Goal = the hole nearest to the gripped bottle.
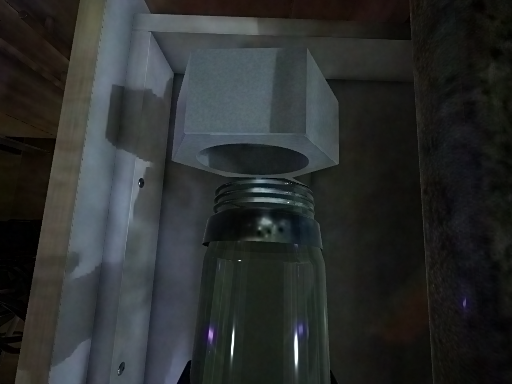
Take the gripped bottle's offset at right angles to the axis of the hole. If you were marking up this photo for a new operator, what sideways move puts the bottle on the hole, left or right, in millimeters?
Left, 8 mm

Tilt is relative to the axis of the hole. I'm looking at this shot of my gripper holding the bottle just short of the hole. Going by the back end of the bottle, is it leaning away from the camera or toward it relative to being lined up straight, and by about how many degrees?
Toward the camera, 11°

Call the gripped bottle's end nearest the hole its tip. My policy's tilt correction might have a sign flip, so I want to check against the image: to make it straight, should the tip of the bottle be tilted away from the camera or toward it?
The tip should be tilted toward the camera.

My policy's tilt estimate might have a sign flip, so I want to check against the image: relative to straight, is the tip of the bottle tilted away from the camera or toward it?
The tip is tilted away from the camera.
